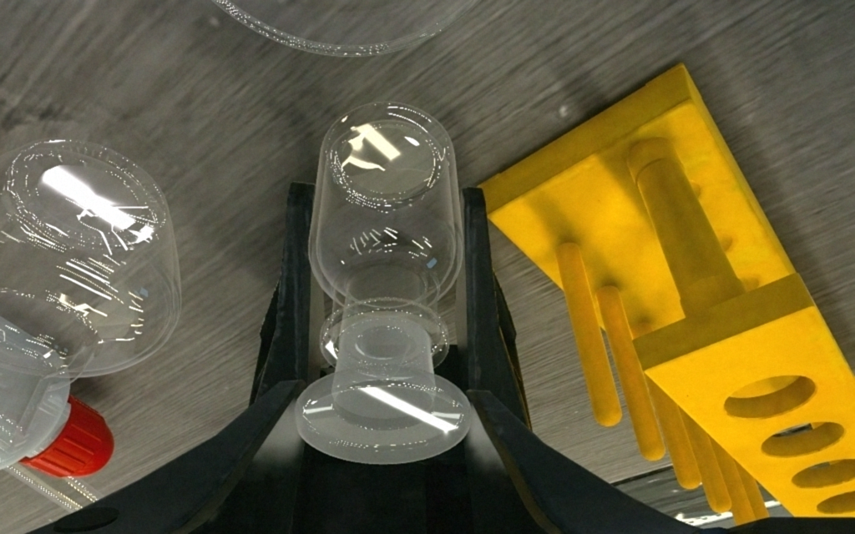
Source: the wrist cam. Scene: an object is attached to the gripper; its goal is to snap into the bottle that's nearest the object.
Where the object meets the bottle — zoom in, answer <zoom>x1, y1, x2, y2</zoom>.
<zoom>230, 220, 470, 460</zoom>
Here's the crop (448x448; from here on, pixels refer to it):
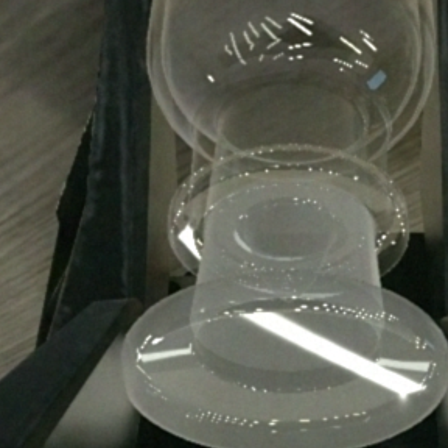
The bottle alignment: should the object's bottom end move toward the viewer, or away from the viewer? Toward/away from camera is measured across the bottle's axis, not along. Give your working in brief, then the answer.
Leading end at (290, 228), bottle at (289, 240)
Gap along the axis ≈ 3.8 mm
Pushed straight in, it lands at (290, 204)
Its miss has a component of 36.2 px toward the viewer
Scale that way ≈ 4.33 px/mm
Offset = 36.2 / 4.33 = 8.4 mm
=> Away
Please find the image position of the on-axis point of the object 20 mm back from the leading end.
(286, 368)
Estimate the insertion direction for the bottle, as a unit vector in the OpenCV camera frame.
[-0.03, -0.75, 0.66]
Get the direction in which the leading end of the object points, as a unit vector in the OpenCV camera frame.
[-0.02, -0.74, 0.67]
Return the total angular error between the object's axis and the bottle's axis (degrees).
1 degree
